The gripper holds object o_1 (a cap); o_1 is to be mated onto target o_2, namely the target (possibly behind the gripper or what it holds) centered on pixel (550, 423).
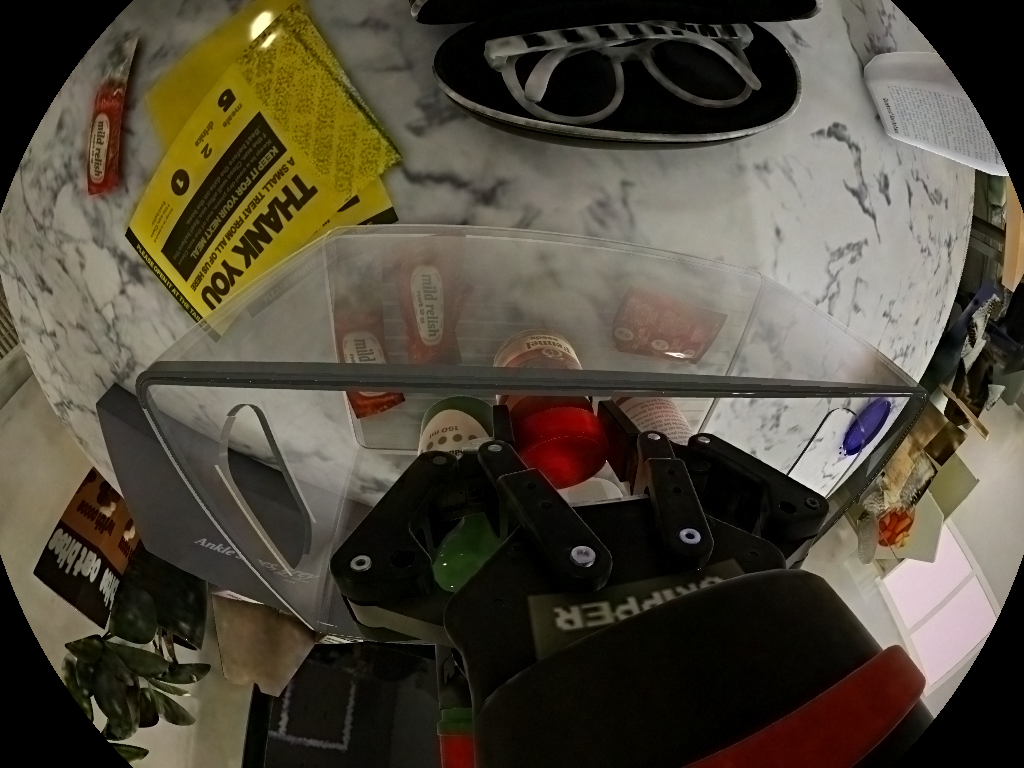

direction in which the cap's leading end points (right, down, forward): [-0.12, -0.67, 0.73]
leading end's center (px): [555, 441]

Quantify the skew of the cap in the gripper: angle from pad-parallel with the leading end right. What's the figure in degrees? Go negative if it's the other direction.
-2
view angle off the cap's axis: 53°
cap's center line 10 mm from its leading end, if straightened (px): [559, 457]

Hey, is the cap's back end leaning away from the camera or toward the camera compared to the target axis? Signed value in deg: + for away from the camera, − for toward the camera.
7
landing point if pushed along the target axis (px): [554, 436]

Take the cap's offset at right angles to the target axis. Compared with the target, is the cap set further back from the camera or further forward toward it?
Further back

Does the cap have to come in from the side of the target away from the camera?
Yes
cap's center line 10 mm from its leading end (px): [559, 459]
